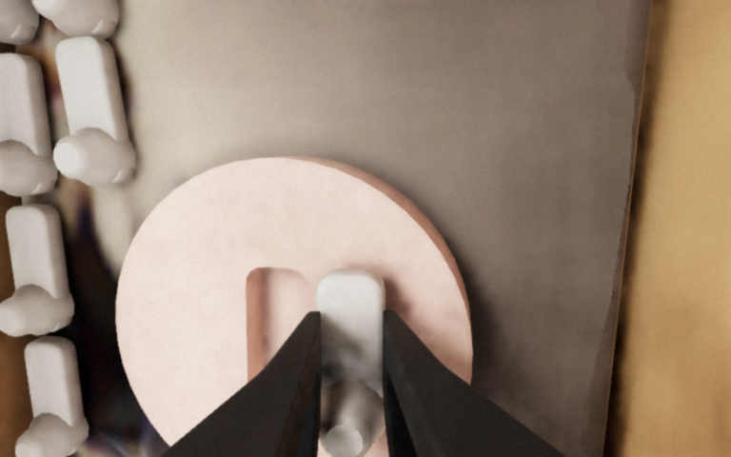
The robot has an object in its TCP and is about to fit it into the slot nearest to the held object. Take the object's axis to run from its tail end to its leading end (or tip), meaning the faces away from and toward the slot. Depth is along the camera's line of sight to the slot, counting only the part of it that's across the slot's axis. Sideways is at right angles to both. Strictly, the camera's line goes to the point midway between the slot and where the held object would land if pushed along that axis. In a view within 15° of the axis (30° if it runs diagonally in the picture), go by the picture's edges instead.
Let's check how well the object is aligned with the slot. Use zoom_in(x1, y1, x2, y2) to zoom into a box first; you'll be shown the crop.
zoom_in(130, 57, 530, 457)
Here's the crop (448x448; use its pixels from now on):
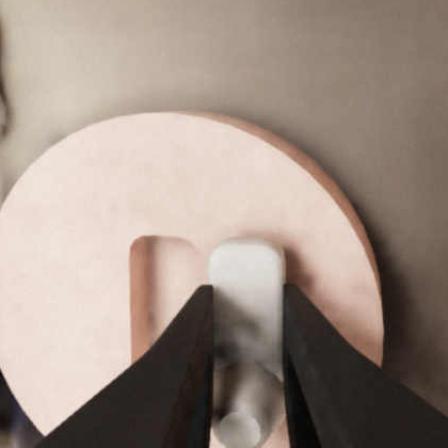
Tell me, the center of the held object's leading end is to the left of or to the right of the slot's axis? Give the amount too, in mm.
Right, 17 mm
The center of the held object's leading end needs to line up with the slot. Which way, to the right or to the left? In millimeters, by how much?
Left, 17 mm
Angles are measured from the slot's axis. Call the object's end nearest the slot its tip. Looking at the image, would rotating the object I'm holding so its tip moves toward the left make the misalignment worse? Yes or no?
Yes
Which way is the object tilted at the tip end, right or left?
Left
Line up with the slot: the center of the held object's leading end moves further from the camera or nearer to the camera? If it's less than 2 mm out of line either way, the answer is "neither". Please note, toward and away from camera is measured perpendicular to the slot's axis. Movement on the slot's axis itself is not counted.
Further
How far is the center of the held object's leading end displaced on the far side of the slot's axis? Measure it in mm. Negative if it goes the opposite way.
-17
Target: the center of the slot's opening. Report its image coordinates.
(166,326)
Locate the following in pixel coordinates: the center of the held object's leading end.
(250,328)
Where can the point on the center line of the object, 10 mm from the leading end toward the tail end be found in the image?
(244,349)
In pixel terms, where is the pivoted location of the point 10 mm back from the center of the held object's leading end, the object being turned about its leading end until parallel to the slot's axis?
(240,348)
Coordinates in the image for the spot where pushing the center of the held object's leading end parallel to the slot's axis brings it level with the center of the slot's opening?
(255,318)
